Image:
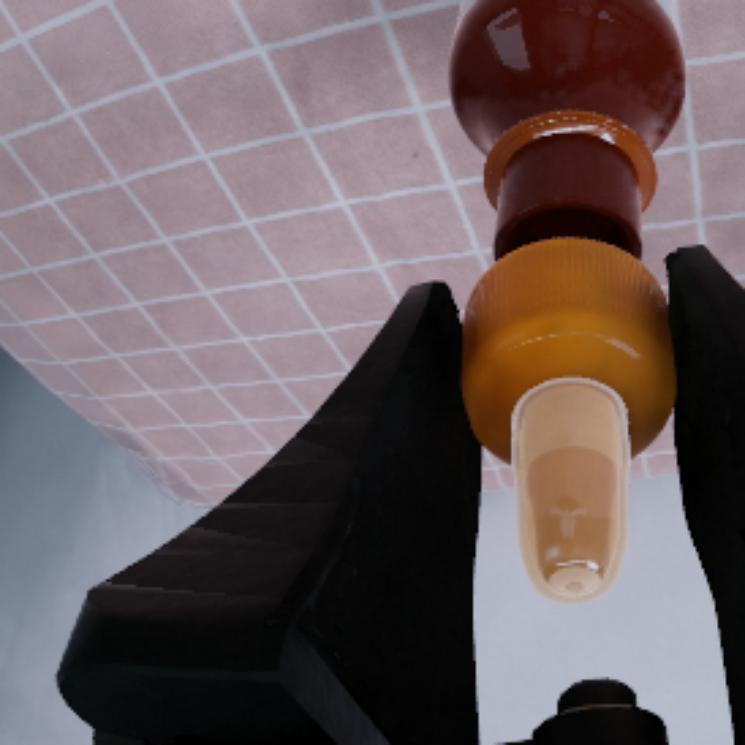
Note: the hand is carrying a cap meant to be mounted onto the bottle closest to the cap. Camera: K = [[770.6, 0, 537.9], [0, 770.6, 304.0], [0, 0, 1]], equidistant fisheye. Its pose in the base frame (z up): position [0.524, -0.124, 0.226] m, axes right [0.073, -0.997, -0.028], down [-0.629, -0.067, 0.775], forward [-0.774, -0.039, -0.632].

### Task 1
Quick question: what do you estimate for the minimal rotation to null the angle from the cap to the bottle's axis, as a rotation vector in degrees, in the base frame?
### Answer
[-1, -17, 0]
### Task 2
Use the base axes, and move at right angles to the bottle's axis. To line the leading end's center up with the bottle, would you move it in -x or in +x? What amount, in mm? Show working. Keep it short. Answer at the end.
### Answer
Move right ≈ 0.1 mm, along [0.10, -1.00, 0.00]
Move away from the camera ≈ -2.5 mm, along [-1.00, -0.10, 0.00]
x: 0.1 × 0.1 + -2.5 × -1.0 = 2.5 mm
So: 2.5 mm +x
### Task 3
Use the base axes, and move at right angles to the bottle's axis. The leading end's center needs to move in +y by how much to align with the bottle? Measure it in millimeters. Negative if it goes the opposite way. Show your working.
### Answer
Move right ≈ 0.1 mm, along [0.10, -1.00, 0.00]
Move away from the camera ≈ -2.5 mm, along [-1.00, -0.10, 0.00]
y: 0.1 × -1.0 + -2.5 × -0.1 = 0.2 mm
So: 0.2
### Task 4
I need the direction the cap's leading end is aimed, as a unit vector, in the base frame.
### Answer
[-0.29, 0.02, -0.96]
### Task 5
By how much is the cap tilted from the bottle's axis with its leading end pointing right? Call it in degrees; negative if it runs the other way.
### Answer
-3
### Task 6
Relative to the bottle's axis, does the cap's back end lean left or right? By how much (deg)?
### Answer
3 degrees right
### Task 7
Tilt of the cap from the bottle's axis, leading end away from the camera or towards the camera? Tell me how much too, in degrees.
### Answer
16 degrees away
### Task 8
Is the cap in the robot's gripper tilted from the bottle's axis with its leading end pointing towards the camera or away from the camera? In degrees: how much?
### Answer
16 degrees away
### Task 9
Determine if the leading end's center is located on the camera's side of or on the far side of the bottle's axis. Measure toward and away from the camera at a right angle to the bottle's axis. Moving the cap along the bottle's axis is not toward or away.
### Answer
far side
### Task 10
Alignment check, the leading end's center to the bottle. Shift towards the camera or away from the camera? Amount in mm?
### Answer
2.5 mm towards
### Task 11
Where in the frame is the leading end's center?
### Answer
(566, 325)
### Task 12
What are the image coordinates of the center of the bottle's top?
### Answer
(567, 255)
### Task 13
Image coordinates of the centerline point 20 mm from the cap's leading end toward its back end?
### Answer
(572, 411)
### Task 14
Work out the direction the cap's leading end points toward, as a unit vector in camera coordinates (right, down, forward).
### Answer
[-0.01, -0.56, 0.83]
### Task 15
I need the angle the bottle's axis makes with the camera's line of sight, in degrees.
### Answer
47
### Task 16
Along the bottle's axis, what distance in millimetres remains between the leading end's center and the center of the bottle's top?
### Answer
12.6 mm
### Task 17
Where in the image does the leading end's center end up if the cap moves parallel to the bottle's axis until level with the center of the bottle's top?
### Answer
(567, 265)
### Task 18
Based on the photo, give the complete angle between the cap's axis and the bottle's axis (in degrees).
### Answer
17
